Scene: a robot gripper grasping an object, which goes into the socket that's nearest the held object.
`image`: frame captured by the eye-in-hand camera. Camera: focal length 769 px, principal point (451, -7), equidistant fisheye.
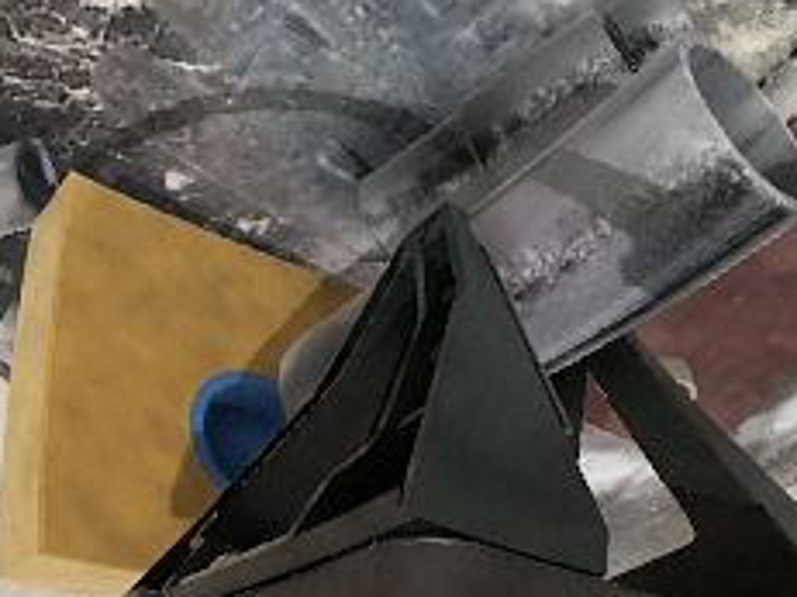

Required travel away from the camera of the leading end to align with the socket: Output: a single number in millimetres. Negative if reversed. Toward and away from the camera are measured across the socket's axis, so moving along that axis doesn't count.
4
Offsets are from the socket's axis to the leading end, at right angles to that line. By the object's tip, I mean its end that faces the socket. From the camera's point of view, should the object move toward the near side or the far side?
Toward the far side.
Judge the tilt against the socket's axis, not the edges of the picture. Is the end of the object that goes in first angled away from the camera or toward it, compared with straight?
away
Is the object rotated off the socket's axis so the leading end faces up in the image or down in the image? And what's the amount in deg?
Up, 3°
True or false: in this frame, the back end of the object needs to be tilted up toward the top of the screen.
True
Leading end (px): (342, 396)
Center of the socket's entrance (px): (262, 442)
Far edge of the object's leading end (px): (386, 365)
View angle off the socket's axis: 42°
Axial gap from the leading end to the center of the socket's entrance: 34 mm
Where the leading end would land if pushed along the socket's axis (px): (257, 452)
